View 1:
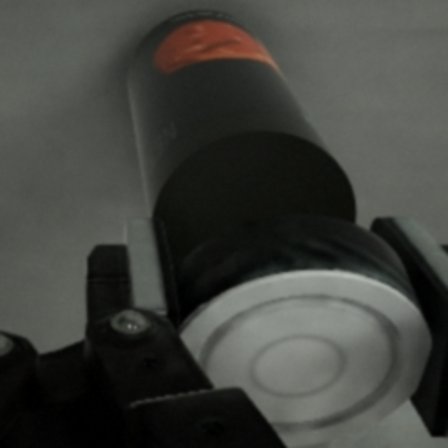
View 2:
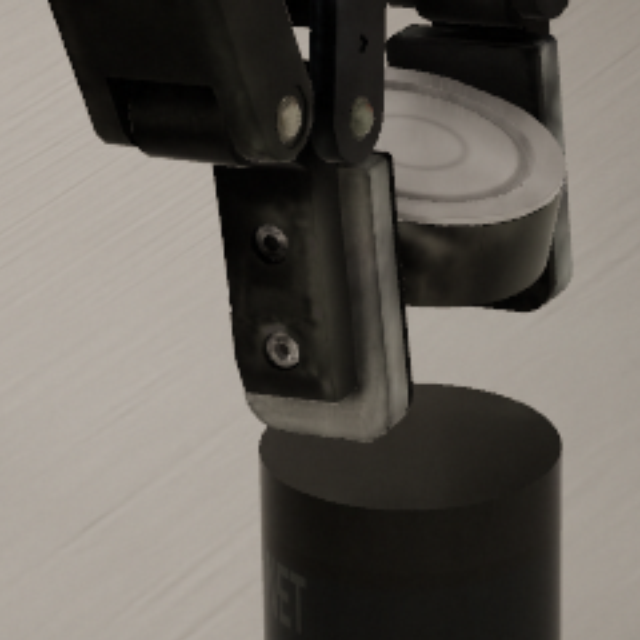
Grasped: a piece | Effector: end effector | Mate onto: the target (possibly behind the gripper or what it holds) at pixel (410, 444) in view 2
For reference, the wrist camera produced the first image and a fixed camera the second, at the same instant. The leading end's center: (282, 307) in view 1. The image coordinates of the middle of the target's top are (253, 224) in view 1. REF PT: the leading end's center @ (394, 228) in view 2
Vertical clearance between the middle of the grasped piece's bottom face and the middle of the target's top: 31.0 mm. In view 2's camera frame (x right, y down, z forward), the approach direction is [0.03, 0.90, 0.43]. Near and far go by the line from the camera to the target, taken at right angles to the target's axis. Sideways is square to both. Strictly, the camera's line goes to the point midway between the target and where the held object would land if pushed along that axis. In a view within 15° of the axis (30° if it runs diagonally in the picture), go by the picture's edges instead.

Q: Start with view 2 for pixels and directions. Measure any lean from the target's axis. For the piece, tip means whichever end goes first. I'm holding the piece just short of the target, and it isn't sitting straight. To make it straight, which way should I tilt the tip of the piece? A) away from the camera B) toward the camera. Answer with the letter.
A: B

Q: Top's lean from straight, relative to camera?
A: 6.2° toward the camera.
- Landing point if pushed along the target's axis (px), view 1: (249, 218)
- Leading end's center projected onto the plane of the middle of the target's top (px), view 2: (397, 445)
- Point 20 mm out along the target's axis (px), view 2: (408, 305)
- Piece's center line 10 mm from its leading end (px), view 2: (408, 160)
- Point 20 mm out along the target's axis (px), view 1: (273, 279)

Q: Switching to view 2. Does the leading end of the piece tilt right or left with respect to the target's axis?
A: Left

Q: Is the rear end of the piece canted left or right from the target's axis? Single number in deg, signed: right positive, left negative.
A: 10.6

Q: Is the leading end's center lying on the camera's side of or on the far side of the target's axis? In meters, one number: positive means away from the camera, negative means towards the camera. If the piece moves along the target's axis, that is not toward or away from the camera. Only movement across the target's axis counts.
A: 0.000

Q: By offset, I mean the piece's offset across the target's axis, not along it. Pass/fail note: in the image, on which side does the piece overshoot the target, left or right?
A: Left

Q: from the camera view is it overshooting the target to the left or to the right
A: to the left

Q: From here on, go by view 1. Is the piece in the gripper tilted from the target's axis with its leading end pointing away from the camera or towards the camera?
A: Towards

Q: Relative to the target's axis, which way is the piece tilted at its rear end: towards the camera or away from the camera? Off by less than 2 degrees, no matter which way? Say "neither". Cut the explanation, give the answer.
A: Away
